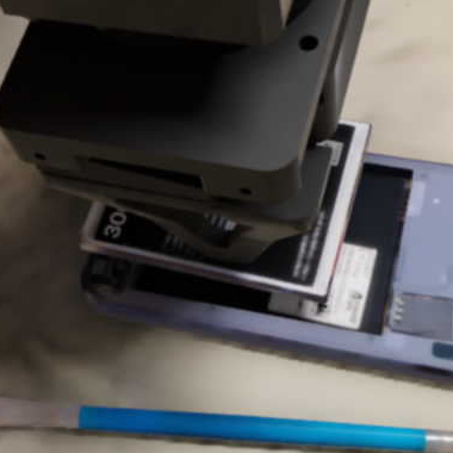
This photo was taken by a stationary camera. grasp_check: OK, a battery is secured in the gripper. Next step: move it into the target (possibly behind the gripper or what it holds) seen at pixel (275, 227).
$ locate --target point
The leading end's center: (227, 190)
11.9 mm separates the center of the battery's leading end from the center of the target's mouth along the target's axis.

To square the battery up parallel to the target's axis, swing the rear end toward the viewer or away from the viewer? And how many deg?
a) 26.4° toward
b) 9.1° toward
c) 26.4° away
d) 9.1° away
d
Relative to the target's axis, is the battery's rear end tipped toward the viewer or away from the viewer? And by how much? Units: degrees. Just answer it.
toward, 9.1°
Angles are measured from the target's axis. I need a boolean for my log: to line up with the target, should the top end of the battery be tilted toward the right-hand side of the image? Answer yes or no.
yes
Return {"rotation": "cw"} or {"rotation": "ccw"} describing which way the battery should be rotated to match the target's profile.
{"rotation": "ccw"}
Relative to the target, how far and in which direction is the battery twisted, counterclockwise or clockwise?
It's twisted 2.2° clockwise.
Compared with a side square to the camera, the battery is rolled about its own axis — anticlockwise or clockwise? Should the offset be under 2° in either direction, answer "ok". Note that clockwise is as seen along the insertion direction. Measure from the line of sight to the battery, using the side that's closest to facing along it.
clockwise
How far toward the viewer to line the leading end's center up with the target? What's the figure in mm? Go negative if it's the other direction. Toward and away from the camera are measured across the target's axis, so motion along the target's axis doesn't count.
7
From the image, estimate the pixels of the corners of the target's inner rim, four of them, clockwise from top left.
(185, 135), (415, 169), (383, 337), (127, 288)
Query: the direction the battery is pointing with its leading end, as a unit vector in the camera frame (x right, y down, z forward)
[0.13, 0.46, 0.88]
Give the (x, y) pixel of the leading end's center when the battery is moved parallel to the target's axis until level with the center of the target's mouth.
(229, 213)
